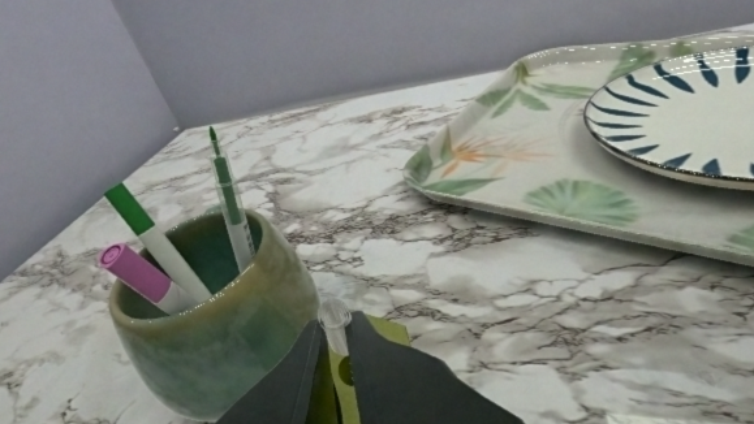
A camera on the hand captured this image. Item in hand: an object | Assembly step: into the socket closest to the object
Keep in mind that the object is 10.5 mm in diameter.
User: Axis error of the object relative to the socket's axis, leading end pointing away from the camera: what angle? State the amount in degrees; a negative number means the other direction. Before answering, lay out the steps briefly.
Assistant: If it were straight, the object would be seen about 24° from end-on
It's seen about 11° from end-on
Its tail end leans 24 - 11 = 13° closer to the camera, so its leading end points farther from the camera
=> 13

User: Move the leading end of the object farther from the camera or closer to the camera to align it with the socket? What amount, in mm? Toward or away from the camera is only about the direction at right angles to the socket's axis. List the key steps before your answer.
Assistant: Leading end at (344, 340), socket at (354, 369)
Gap along the axis ≈ 33.8 mm
Pushed straight in, it lands at (354, 373)
Its miss has a component of 4.0 px closer to the camera
Scale that way ≈ 2.38 px/mm
Offset = 4.0 / 2.38 = 1.7 mm
=> 1.7 mm farther
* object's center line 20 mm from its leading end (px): (339, 329)
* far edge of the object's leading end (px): (340, 326)
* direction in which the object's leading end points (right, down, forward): [0.09, 0.47, 0.88]
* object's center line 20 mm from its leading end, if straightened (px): (336, 315)
